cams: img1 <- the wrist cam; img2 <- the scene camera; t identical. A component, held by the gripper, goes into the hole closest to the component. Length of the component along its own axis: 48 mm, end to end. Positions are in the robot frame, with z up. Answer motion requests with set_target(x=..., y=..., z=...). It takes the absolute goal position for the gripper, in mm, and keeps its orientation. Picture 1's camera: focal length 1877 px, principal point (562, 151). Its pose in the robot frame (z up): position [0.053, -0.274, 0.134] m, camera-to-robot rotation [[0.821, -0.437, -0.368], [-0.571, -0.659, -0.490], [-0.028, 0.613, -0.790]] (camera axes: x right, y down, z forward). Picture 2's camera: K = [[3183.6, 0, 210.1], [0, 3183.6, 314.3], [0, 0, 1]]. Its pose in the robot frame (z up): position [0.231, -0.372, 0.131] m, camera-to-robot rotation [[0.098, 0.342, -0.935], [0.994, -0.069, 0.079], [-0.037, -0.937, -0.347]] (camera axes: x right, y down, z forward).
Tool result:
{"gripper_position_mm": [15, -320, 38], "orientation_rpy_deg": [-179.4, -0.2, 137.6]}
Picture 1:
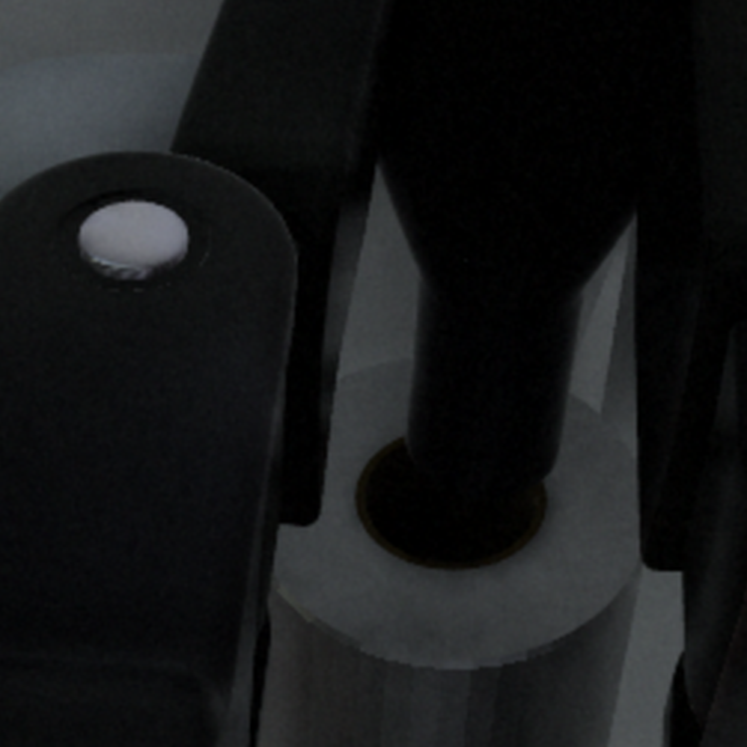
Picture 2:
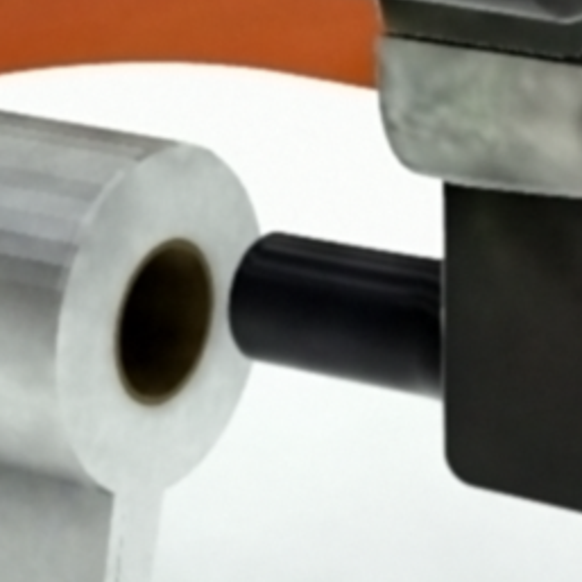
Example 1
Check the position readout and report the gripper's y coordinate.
-320 mm

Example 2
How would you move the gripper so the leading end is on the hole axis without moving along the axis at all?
set_target(x=14, y=-319, z=33)
